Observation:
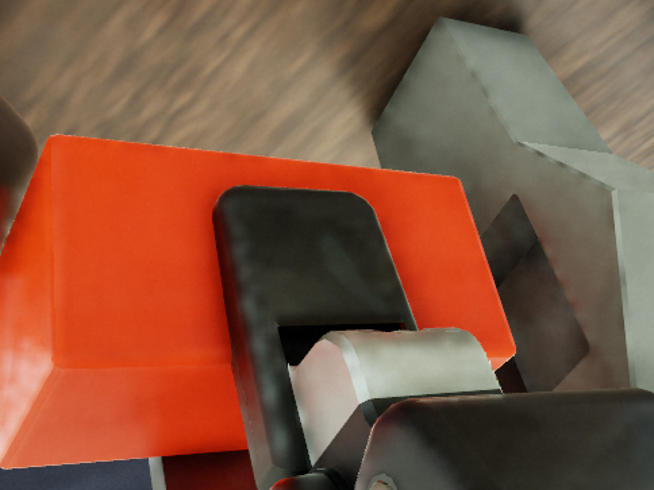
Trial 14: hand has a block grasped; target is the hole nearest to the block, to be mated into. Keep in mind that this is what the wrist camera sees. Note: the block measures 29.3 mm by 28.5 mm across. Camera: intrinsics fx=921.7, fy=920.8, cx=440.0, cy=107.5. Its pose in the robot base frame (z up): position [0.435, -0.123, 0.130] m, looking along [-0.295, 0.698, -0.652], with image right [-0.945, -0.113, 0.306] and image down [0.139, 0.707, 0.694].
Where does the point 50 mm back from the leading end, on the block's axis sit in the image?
(103, 302)

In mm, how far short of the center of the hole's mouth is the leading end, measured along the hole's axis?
14 mm

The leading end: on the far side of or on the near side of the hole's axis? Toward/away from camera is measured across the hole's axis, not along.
near side

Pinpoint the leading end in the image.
(439, 306)

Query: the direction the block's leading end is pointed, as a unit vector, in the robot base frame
[-0.92, 0.38, -0.02]

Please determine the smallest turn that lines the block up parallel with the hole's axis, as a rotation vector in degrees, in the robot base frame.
[0, 1, 1]

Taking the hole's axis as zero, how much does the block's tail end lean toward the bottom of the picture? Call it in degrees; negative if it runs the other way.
0

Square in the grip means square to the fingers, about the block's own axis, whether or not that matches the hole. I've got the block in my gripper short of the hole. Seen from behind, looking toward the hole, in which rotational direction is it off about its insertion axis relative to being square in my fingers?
Clockwise

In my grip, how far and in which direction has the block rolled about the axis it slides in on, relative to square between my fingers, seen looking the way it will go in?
7° clockwise

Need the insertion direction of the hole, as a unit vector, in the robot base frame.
[-0.93, 0.36, 0.00]

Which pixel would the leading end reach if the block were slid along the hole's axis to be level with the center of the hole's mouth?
(515, 307)

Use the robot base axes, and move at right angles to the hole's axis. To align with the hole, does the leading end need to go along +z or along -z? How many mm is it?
0 mm

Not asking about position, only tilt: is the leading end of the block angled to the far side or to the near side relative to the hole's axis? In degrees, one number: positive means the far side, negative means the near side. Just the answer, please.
1

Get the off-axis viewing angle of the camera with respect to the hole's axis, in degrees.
53°

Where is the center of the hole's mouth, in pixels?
(504, 320)

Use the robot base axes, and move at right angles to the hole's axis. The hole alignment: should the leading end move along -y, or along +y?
+y

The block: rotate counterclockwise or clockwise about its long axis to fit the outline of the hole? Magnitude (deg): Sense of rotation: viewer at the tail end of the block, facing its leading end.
counterclockwise, 7°

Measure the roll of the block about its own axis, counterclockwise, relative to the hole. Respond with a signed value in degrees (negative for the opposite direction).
-7

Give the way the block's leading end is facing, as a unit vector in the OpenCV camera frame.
[0.83, 0.13, 0.55]

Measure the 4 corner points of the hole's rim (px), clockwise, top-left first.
(515, 190), (591, 349), (492, 454), (435, 298)

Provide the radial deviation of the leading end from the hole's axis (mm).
4 mm

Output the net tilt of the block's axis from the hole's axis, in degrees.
1°
